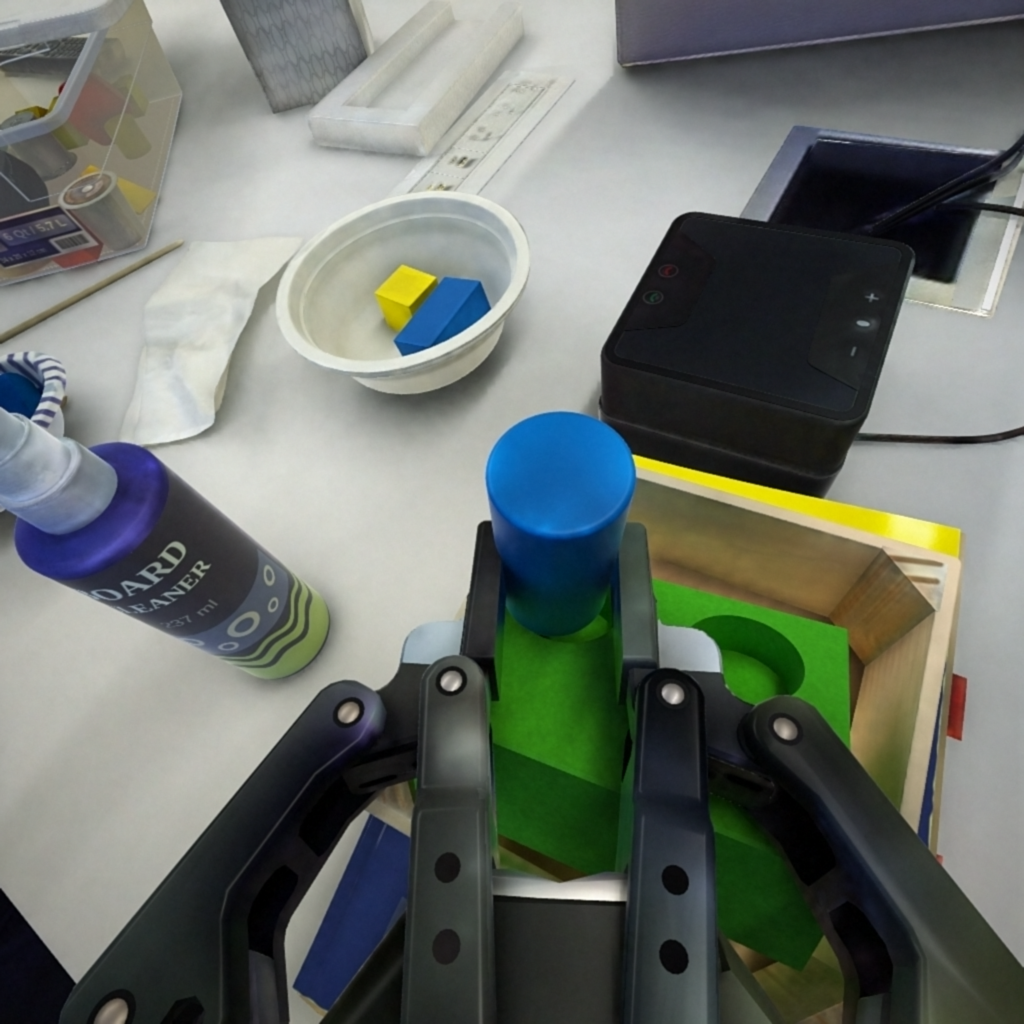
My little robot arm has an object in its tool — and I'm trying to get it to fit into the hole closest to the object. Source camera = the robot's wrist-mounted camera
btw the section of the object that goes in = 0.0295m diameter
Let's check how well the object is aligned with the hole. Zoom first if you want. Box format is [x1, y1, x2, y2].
[380, 310, 790, 720]
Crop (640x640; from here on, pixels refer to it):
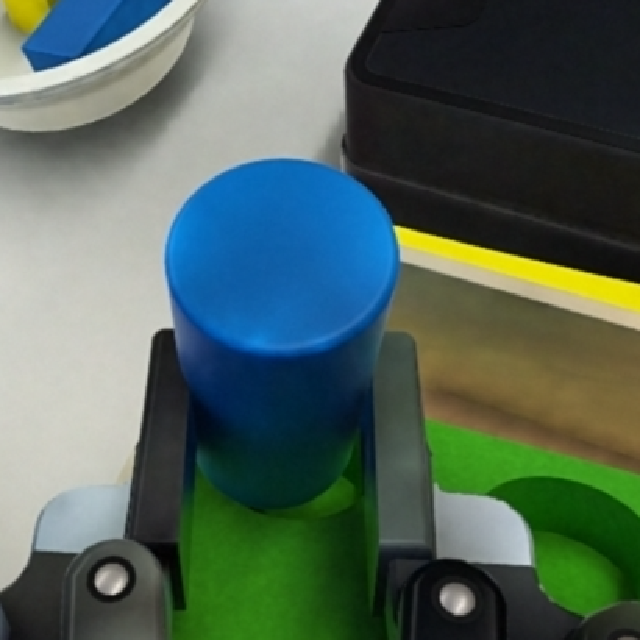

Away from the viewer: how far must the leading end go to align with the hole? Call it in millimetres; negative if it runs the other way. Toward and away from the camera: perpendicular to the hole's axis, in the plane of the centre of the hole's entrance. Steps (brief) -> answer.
Leading end at [272, 432], hole at [293, 459]
Gap along the axis ≈ 6.8 mm
Pushed straight in, it lands at [270, 460]
Its miss has a component of 2.5 px toward the viewer
Scale that way ≈ 3.67 px/mm
Offset = 2.5 / 3.67 = 0.7 mm
Answer: 0.7

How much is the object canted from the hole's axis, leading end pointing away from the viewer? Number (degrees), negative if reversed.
28
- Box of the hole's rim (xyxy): [212, 408, 375, 519]
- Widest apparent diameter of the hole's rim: 163 px
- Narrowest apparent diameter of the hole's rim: 111 px
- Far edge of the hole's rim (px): [294, 408]
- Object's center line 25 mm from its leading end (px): [274, 370]
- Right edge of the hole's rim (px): [376, 464]
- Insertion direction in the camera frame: [0.01, 0.84, 0.54]
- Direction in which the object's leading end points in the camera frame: [0.05, 0.49, 0.87]
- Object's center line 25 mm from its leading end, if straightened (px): [276, 314]
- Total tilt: 28°
